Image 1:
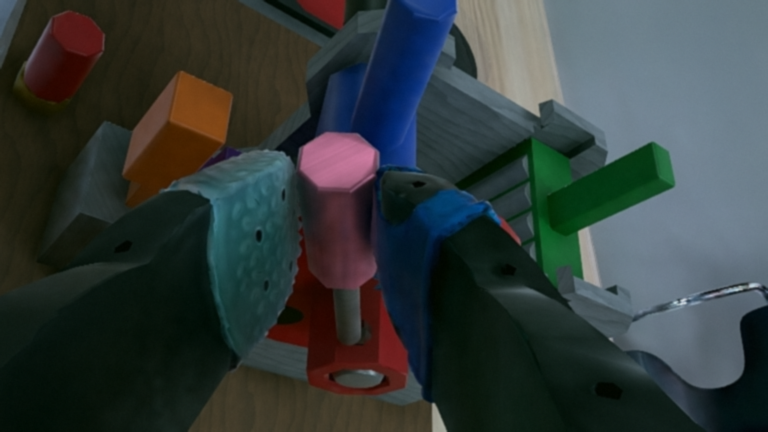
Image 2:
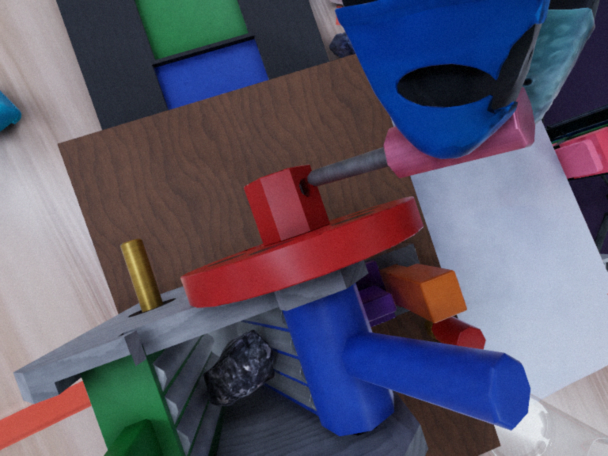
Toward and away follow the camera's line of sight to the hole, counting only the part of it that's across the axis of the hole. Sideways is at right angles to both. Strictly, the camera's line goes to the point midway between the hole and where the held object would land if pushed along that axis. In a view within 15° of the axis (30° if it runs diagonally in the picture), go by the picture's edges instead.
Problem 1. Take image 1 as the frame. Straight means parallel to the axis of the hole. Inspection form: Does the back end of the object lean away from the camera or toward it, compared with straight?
The back end leans 6° away from the camera.
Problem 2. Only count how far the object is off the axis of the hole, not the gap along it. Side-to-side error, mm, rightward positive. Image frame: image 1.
-1.9 mm
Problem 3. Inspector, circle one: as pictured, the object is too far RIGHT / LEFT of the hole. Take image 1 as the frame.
Left
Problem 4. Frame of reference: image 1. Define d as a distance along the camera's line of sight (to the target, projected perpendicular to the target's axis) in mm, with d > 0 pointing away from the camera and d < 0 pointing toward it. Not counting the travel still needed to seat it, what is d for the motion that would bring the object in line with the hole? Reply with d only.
1.8
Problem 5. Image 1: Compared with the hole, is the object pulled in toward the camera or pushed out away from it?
Pulled in
